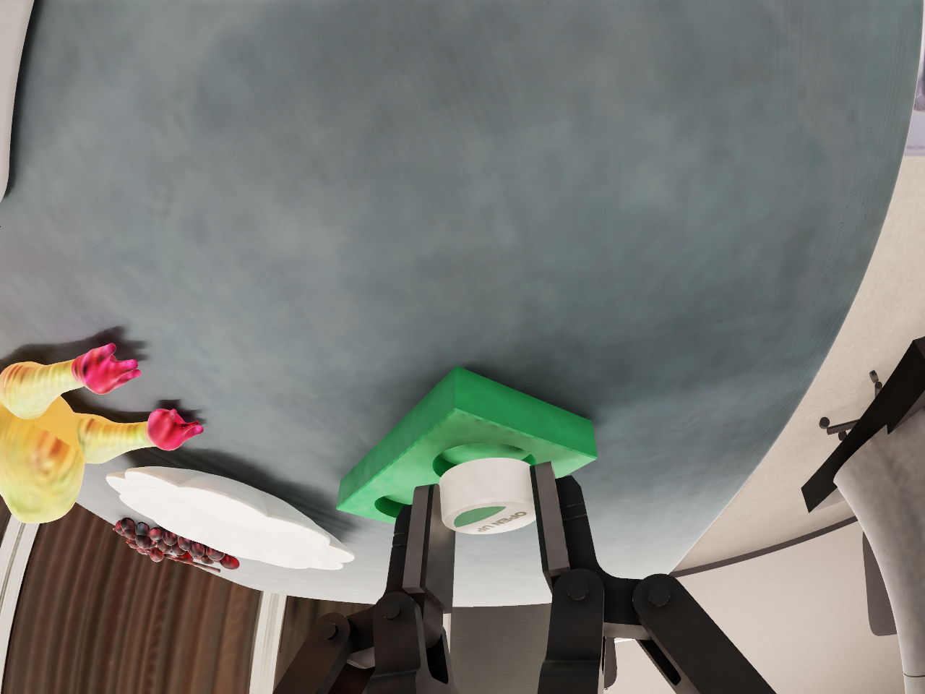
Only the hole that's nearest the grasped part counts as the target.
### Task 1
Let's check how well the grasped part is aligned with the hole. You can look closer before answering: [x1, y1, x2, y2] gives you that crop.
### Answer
[390, 360, 580, 550]
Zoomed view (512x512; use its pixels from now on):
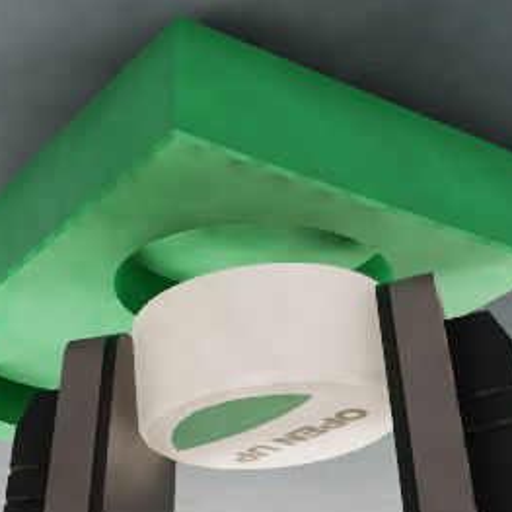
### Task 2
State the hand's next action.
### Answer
Tilt the grasped part's rear end 5° to the left, pivoting on its leading end. Move the grasped part 0.009 m away from the viewer. Then guide it straight in.
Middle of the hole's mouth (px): [253, 289]
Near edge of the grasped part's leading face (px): [263, 262]
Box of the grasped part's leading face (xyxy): [132, 261, 393, 373]
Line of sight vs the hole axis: 65°
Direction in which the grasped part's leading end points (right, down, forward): [-0.06, -0.73, 0.68]
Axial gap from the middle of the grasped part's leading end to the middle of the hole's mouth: 0.009 m
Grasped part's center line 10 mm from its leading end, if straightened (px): [264, 400]
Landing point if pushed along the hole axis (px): [263, 258]
